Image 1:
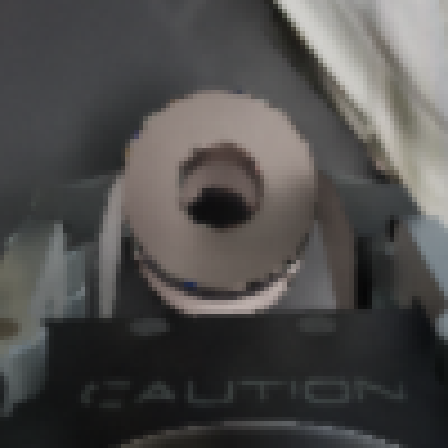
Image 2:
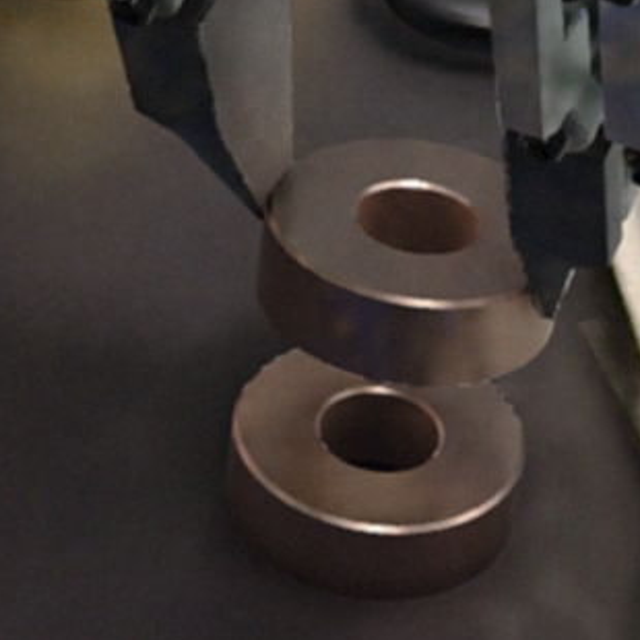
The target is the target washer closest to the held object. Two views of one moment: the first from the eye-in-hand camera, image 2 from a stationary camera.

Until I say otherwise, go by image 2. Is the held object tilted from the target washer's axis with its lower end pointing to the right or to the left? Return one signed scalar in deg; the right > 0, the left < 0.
-0.7
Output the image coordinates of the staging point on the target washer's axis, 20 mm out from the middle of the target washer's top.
(396, 315)
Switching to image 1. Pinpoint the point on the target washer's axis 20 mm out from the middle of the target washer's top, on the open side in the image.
(220, 216)
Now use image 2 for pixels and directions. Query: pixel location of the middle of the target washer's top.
(379, 428)
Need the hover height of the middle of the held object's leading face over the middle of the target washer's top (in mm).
19.8
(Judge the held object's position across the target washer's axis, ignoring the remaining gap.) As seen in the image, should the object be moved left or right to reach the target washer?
Left
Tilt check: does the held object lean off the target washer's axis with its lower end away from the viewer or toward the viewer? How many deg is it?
5.3° toward
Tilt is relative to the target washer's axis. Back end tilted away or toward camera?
away
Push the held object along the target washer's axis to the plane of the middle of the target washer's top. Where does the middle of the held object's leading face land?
(387, 415)
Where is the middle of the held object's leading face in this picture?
(404, 302)
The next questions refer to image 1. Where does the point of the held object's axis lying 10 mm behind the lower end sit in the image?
(219, 189)
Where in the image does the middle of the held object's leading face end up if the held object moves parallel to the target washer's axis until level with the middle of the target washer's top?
(216, 212)
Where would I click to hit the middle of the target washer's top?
(217, 226)
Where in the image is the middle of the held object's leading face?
(218, 200)
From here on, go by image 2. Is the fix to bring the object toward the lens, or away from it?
Toward the lens, 3.1 mm.
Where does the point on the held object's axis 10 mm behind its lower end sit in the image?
(414, 239)
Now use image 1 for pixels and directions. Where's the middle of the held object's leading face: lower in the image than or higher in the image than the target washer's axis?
Higher
